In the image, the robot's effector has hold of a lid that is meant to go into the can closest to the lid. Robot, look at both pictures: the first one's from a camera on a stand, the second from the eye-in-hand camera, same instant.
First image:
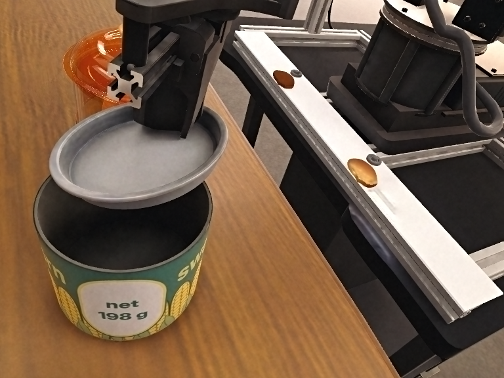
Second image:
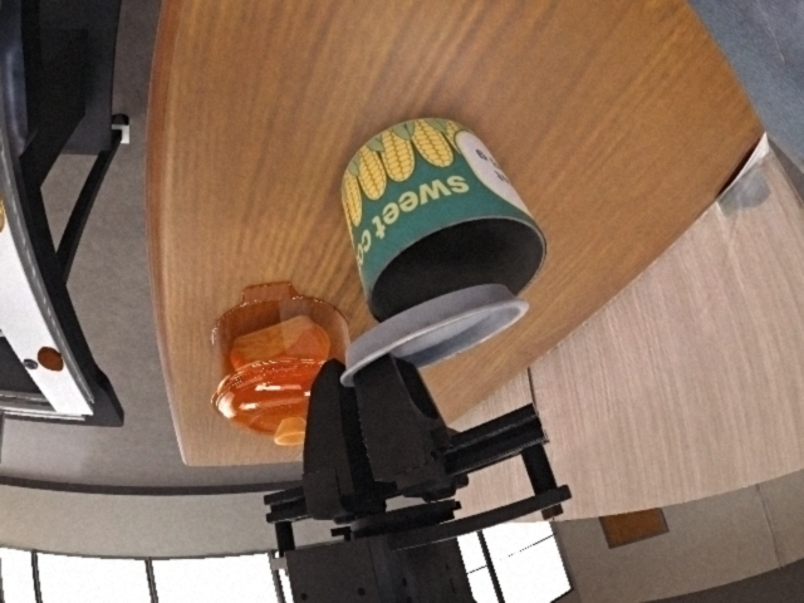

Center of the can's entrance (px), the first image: (129, 200)
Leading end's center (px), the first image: (146, 157)
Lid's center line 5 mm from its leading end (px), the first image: (143, 147)
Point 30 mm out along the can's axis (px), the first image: (128, 139)
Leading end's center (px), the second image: (428, 326)
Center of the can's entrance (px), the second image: (460, 282)
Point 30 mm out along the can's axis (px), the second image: (491, 360)
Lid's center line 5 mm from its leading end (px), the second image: (433, 339)
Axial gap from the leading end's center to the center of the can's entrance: 10 mm
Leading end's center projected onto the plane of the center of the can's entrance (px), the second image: (420, 303)
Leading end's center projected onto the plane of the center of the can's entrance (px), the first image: (146, 174)

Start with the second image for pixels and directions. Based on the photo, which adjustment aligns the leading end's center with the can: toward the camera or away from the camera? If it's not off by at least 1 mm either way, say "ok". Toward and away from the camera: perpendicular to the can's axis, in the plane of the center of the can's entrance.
Toward

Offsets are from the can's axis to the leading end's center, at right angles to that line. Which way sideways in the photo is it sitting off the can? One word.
left

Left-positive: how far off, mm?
16 mm

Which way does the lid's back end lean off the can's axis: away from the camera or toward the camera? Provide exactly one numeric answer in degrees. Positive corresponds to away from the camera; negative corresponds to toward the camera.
+15

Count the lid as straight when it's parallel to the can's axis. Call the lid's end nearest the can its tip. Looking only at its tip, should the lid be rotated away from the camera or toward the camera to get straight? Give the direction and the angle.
Away from the camera, 15°

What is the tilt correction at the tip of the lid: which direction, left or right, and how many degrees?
Right, 3°
